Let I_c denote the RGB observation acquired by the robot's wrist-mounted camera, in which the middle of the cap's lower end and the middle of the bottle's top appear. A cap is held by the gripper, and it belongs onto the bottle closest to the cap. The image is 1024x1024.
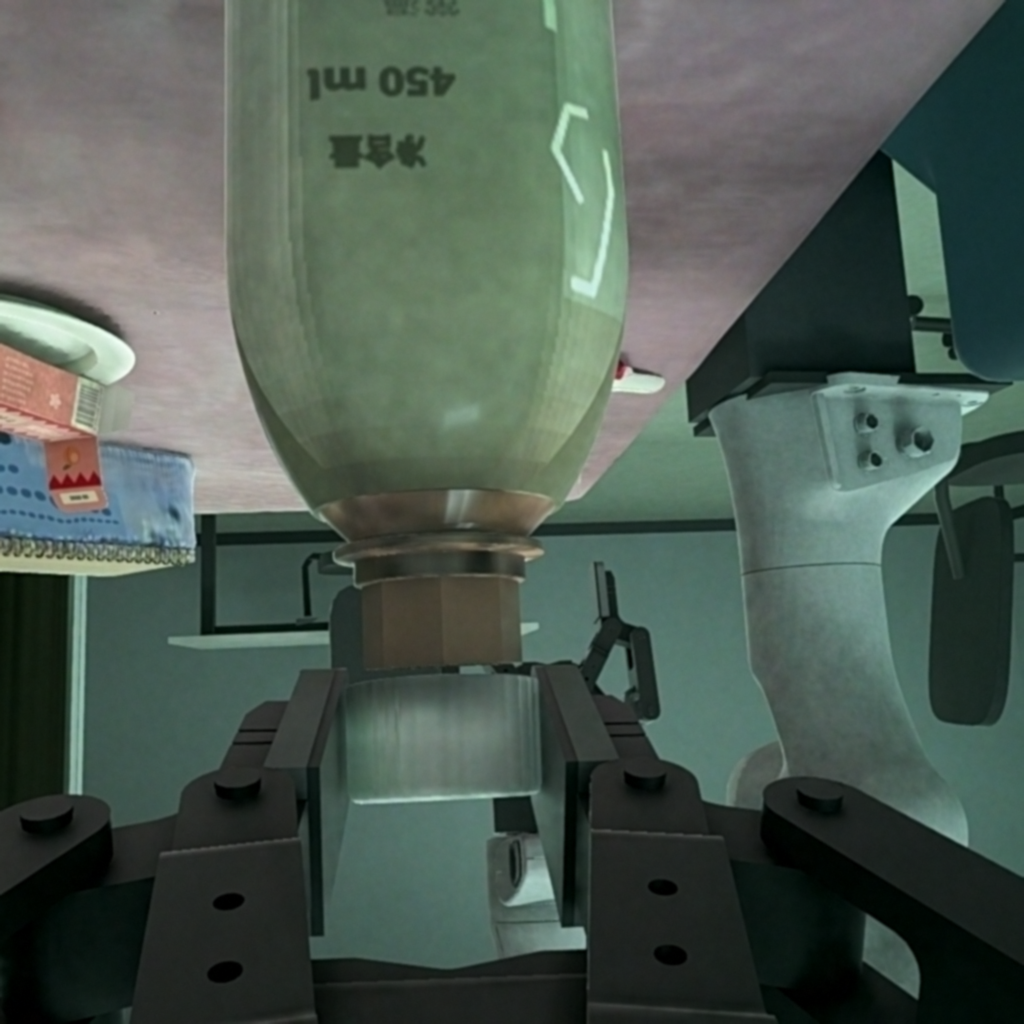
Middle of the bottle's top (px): [443, 666]
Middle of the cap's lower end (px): [443, 684]
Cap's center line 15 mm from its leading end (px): [446, 789]
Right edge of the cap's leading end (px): [539, 680]
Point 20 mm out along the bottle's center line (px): [448, 804]
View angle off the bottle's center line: 89°
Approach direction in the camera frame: [-0.04, -0.99, 0.16]
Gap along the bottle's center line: 2.7 mm
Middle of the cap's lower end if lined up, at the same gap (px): [444, 684]
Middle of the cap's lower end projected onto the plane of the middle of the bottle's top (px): [442, 666]
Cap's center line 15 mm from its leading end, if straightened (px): [446, 788]
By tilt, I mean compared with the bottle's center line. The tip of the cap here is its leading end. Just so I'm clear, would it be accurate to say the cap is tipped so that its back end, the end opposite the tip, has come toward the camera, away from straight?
Yes
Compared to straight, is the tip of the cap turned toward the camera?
No
